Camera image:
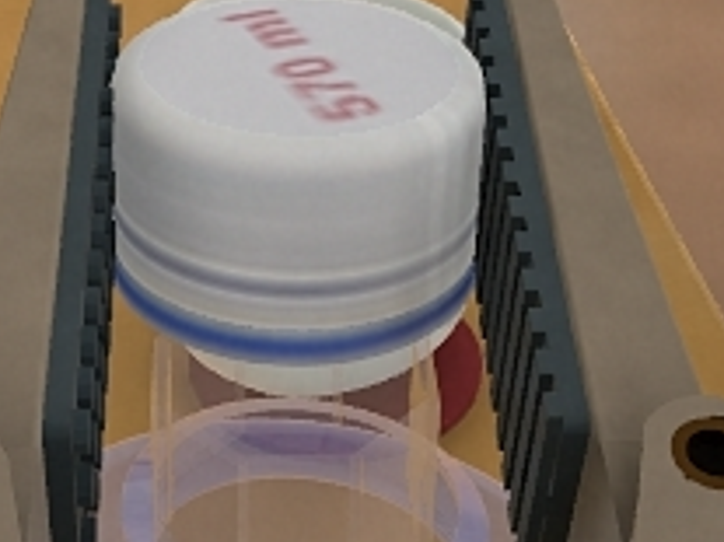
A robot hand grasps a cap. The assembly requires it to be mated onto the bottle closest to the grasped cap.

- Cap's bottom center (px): (294, 262)
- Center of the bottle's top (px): (292, 370)
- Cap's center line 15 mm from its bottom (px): (298, 120)
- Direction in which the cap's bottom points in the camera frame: [-0.04, 0.89, 0.45]
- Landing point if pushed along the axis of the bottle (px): (293, 338)
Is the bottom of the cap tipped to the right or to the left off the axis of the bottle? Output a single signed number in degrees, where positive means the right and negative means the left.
-0.7
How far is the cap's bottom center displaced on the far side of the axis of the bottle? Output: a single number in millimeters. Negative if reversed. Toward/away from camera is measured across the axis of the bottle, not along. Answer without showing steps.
5
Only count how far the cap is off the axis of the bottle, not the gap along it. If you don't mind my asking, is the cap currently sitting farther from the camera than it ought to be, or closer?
farther
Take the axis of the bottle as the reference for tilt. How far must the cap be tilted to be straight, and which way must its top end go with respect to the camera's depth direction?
2.6 degrees, top end toward the camera
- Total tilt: 2.7°
